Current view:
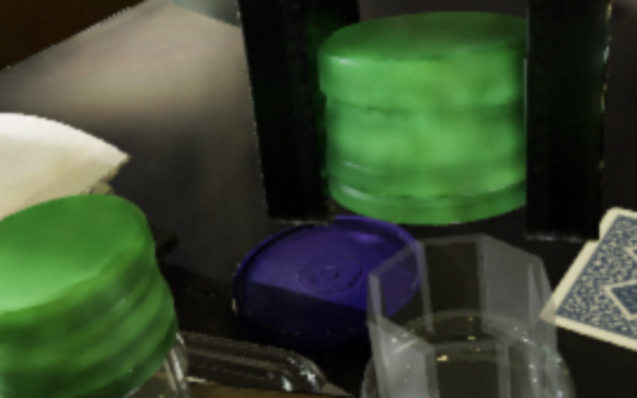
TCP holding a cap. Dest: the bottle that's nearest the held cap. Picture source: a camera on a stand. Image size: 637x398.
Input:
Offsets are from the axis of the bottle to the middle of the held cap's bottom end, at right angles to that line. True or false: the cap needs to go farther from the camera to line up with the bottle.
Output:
False
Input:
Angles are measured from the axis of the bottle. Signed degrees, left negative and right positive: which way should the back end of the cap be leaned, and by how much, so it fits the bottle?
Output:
-2.6°
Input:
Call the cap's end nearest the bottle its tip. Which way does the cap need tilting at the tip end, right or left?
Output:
Right
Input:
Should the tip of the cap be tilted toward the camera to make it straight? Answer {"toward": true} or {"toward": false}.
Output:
{"toward": false}
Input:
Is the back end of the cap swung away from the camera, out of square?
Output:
Yes
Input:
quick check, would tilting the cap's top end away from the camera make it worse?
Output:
yes
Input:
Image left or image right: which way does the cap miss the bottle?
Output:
Image left
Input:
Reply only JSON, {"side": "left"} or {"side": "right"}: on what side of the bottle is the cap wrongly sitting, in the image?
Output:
{"side": "left"}
